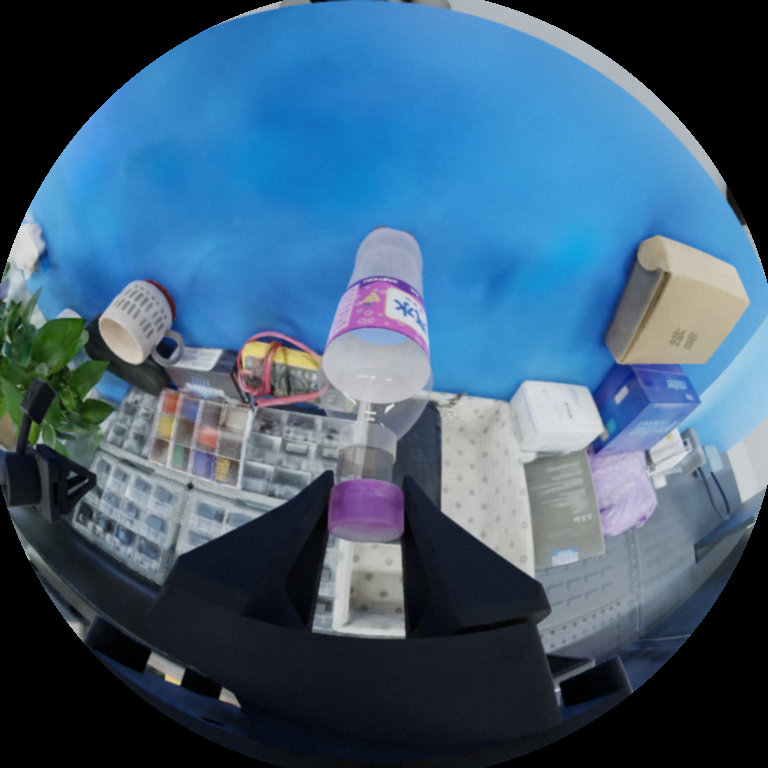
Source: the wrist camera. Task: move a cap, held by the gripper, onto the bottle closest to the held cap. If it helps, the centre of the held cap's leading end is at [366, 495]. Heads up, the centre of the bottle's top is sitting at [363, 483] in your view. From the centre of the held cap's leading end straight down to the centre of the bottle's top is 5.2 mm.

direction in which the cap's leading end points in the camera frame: [0.00, -0.66, 0.75]
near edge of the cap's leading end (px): [368, 478]
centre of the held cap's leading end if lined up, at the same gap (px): [362, 495]

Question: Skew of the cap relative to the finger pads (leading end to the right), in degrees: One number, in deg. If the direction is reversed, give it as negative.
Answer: -2
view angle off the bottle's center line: 72°

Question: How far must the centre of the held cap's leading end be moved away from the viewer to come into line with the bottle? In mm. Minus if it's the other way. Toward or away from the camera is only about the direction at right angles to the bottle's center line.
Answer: 0
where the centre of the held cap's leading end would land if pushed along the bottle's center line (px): [367, 484]

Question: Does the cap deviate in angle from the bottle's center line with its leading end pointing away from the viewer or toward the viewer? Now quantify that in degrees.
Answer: 10° away

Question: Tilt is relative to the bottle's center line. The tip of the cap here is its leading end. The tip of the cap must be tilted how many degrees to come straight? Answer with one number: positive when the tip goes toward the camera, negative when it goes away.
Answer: +10°
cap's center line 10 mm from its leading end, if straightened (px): [364, 518]

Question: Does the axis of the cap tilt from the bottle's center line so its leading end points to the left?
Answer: yes

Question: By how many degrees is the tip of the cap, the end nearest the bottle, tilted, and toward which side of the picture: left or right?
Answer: 3° to the left

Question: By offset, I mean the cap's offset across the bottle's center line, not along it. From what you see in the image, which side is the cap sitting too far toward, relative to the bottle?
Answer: The right

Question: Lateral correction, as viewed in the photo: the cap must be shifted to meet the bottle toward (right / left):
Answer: Left
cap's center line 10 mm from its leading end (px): [366, 517]
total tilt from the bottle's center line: 10°
